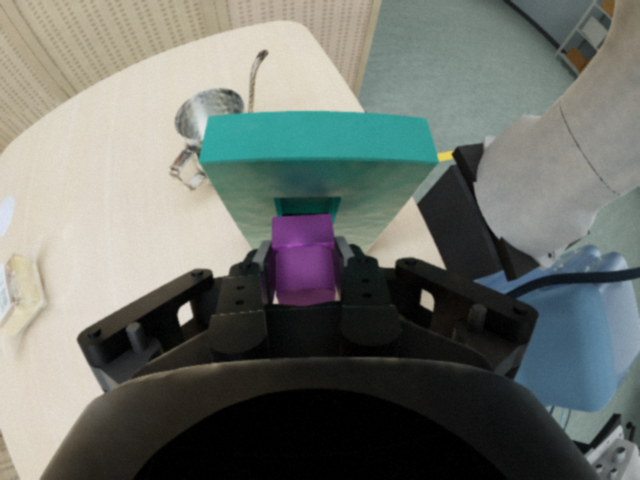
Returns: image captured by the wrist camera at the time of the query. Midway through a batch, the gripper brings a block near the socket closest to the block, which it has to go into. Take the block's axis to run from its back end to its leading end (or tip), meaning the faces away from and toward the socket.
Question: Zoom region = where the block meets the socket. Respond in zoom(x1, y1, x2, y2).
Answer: zoom(230, 160, 430, 360)
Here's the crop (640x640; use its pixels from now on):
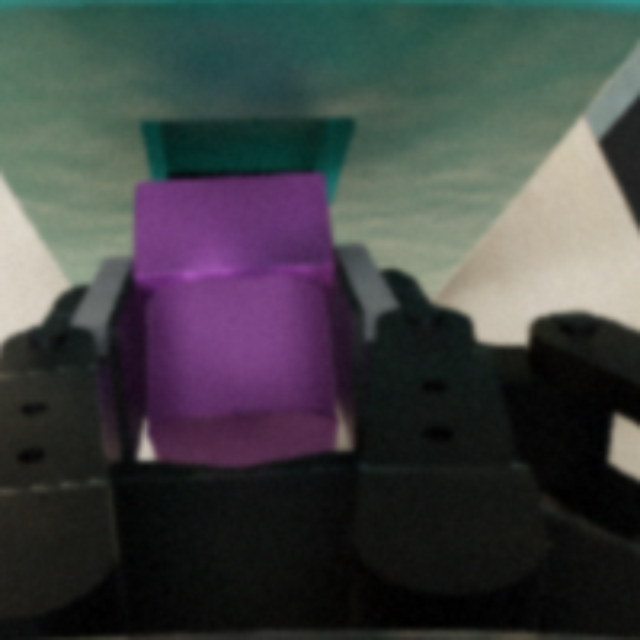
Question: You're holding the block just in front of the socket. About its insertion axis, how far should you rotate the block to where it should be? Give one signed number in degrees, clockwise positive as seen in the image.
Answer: +2°
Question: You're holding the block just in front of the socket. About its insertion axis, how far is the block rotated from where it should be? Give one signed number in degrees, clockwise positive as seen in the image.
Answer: -2°
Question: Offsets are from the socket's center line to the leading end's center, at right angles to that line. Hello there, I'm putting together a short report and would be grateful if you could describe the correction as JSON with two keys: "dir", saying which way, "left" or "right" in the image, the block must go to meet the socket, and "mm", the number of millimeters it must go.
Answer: {"dir": "right", "mm": 2.1}
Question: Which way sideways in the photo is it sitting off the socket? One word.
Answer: left
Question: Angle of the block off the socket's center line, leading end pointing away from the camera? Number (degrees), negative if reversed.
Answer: 14
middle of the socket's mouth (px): (245, 195)
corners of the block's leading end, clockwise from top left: (134, 181), (325, 171), (310, 345), (172, 353)
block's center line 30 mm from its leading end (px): (244, 426)
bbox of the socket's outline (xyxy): [139, 117, 357, 249]
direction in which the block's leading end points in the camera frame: [-0.07, -0.85, 0.52]
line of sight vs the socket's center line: 69 degrees
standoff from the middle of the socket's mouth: 17.5 mm
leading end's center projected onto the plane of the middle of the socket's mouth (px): (234, 190)
